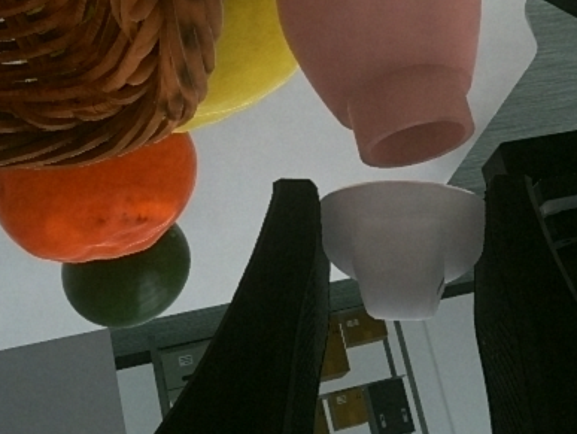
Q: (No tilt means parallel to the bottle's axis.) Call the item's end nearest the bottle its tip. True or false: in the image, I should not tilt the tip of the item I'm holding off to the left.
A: False

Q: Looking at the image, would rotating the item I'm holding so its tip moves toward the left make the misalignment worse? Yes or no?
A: No

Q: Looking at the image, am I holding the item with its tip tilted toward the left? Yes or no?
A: No

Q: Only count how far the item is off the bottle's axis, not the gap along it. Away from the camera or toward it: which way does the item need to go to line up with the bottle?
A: toward

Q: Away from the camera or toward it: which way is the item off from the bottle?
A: away

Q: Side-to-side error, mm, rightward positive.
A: -4.8 mm
